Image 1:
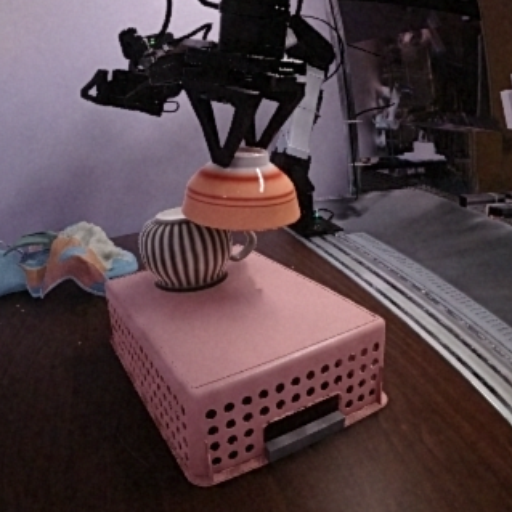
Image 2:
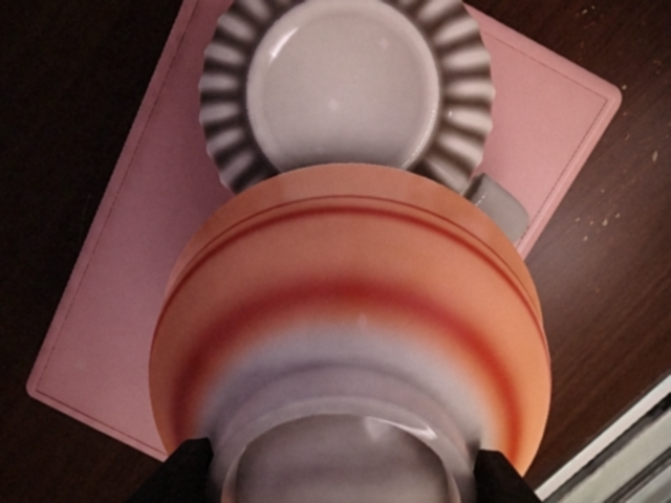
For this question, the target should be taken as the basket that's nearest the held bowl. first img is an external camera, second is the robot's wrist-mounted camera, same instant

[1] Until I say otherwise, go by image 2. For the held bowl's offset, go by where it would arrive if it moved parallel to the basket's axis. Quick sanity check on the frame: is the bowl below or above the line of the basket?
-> Below
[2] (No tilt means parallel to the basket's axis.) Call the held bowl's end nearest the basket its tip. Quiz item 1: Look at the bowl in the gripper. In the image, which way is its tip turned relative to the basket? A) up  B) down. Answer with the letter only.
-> A
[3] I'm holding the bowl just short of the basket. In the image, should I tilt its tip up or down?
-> Down
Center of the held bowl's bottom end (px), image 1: (240,210)
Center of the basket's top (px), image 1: (223,294)
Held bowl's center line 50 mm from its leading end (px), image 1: (240,159)
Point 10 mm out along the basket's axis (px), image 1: (222,285)
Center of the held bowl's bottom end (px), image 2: (347,351)
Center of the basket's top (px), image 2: (295,258)
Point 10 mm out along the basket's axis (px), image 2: (292,262)
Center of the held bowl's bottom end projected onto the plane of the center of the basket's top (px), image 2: (352,284)
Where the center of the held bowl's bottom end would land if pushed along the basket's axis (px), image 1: (248,286)
